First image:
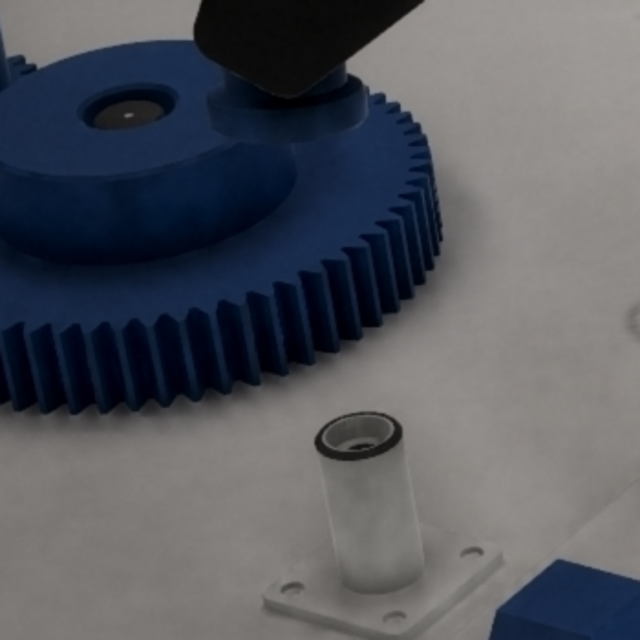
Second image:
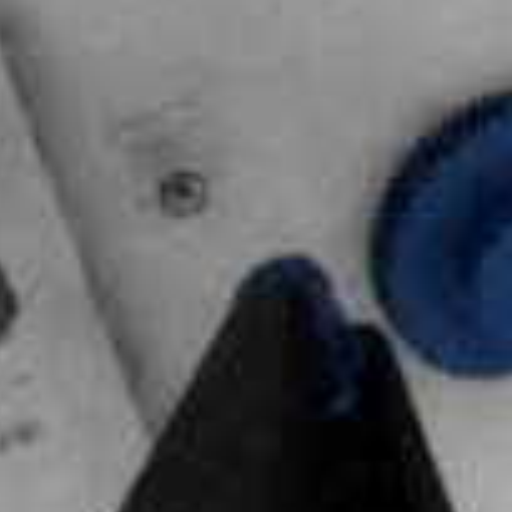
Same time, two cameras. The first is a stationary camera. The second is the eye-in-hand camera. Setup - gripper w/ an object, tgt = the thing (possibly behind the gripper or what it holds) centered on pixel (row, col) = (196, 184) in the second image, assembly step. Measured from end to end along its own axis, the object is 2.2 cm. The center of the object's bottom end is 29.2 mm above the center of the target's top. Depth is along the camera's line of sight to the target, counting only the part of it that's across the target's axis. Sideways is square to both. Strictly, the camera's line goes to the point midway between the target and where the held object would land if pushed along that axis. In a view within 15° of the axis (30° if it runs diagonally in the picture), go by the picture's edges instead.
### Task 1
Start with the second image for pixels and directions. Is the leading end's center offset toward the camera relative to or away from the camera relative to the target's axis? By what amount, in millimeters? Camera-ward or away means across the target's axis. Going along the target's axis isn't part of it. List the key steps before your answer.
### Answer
The second image: leading end at (277, 293), target at (184, 196)
The first image: leading end at (288, 123), target at (357, 432)
Let g be the gap along the axis, d the offset away from the second image's camera, and s the offset to the right in the second image
s ≈ 5.1 mm
In the second image it looks 18.8 mm out along the axis: 0.47 g + 0.88 d - 0.03 s = 18.8
In the first image it looks 29.3 mm out along the axis: 0.87 g + 0.42 d + 0.26 s = 29.3
Solving: g = 29.3 mm, d = 5.9 mm
Answer: Away, 5.9 mm
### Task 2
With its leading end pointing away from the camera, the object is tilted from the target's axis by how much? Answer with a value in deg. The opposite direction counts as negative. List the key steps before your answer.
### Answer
Leading end at (277, 293)
20 mm back along its center line: (336, 391)
If it were straight, that would be at (325, 372)
The difference has a component of 23.9 px away from the camera
At about 6.1 px/mm, that's 23.9 / 6.1 = 3.9 mm
Its rear end leans asin(3.9 / 20) = 11° that way, so its leading end points toward the camera
Answer: -11
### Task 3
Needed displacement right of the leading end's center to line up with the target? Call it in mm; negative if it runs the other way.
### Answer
-5.1
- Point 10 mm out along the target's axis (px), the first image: (341, 340)
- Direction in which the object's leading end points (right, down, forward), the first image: [0.03, 0.93, 0.36]
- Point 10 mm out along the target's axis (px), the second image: (198, 222)
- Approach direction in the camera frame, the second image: [-0.30, -0.36, 0.88]
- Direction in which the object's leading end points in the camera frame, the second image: [-0.38, -0.50, 0.77]
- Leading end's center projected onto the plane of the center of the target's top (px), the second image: (226, 208)
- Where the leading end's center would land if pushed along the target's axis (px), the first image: (338, 395)
